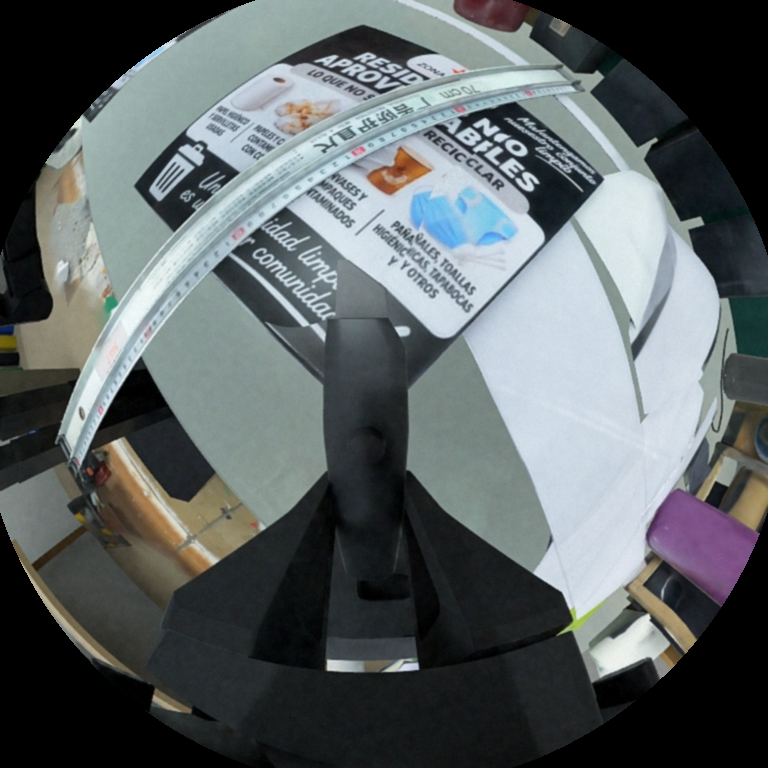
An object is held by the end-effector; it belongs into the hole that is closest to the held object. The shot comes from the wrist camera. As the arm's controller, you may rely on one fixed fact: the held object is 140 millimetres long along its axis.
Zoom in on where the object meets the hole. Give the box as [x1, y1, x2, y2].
[220, 400, 480, 660]
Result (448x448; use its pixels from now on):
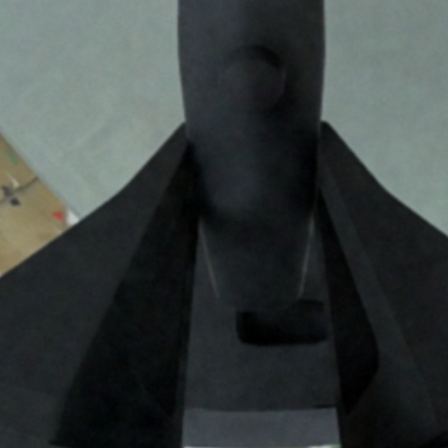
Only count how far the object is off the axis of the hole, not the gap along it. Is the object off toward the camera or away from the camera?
away from the camera
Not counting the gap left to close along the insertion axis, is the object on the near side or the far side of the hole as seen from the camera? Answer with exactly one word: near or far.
far
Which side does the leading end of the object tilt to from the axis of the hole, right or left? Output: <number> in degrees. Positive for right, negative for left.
0
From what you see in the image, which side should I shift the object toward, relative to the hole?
The right
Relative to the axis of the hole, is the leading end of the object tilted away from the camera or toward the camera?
Away
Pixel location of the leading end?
[258, 297]
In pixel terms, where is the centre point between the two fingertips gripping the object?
[255, 142]
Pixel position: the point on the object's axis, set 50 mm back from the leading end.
[255, 192]
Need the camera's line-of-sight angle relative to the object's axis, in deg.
30°
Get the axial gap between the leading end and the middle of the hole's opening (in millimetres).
8 mm
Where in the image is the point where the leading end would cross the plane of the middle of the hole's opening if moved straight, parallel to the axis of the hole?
[259, 314]
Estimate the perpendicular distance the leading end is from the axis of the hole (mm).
8 mm
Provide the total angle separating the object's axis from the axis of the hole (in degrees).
14°
